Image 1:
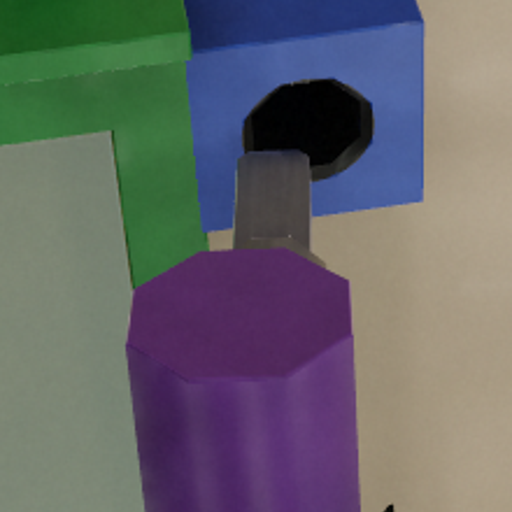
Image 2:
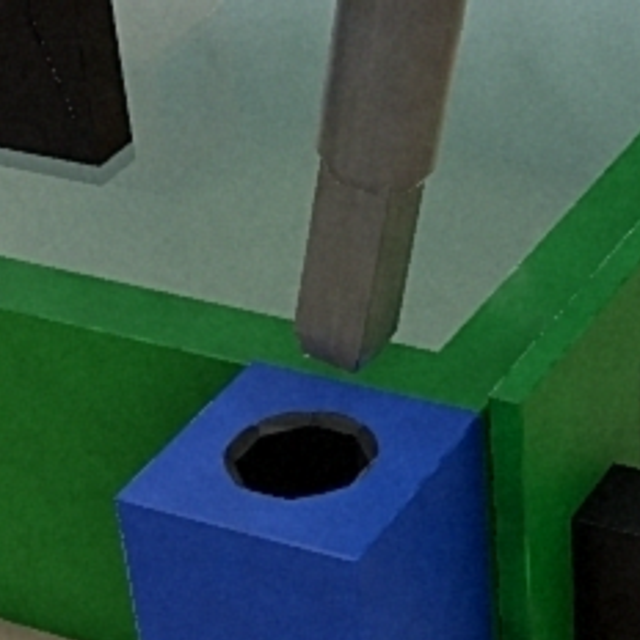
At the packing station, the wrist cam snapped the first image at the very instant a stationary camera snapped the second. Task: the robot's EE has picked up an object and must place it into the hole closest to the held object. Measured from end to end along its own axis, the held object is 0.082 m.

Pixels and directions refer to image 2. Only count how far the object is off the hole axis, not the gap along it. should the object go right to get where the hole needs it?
no
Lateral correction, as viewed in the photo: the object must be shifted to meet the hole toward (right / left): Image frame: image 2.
Left
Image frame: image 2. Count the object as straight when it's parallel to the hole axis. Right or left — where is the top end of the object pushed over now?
It is pushed over to the right.
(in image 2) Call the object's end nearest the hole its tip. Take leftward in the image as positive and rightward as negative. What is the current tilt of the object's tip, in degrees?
13°
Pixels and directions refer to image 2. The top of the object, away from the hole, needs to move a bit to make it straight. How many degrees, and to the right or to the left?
13° to the left
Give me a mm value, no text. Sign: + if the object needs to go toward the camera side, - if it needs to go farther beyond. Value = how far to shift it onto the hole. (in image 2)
3
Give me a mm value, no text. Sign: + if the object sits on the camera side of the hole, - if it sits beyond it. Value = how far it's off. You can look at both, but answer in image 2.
-3
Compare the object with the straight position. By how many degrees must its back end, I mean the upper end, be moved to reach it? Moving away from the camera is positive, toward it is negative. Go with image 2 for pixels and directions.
-2°
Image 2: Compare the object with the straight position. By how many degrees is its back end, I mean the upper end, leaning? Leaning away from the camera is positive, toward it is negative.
+2°
